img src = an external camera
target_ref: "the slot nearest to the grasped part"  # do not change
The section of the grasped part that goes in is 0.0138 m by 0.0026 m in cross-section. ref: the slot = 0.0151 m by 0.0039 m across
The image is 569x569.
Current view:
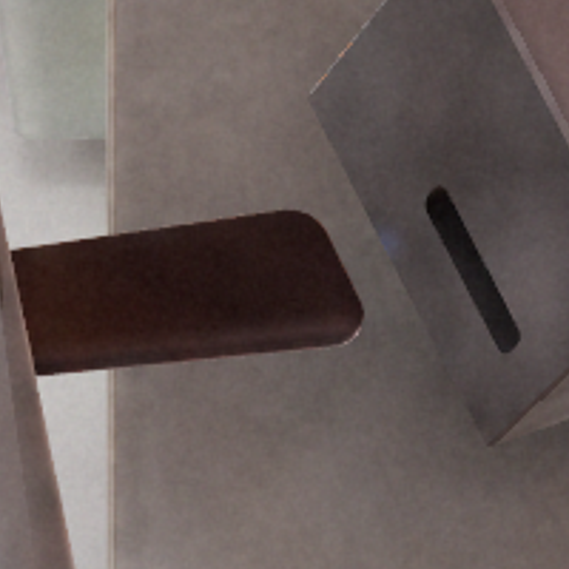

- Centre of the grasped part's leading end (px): (343, 273)
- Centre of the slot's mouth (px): (472, 269)
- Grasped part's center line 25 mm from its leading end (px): (59, 308)
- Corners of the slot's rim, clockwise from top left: (441, 180), (523, 338), (503, 358), (421, 201)
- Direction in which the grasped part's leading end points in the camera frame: [0.91, -0.14, 0.39]
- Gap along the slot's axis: 11.1 mm
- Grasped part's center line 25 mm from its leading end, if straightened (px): (85, 356)
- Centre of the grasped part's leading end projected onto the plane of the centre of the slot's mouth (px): (450, 238)
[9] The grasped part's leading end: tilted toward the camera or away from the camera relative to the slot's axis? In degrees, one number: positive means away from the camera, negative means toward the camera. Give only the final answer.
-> -6.1
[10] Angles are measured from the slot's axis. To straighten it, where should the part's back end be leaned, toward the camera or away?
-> It should be leaned toward the camera.
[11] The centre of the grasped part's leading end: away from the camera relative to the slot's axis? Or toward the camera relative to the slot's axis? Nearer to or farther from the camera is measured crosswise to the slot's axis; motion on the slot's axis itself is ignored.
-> Away
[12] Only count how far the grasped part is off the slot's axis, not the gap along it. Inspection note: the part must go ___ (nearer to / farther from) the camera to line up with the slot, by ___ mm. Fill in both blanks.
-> Nearer to, 1.6 mm
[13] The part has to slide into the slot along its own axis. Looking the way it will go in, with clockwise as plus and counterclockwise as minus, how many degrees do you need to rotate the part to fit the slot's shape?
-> +16.5°
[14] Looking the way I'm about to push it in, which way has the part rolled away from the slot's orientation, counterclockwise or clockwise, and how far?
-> Counterclockwise, 16.5°.
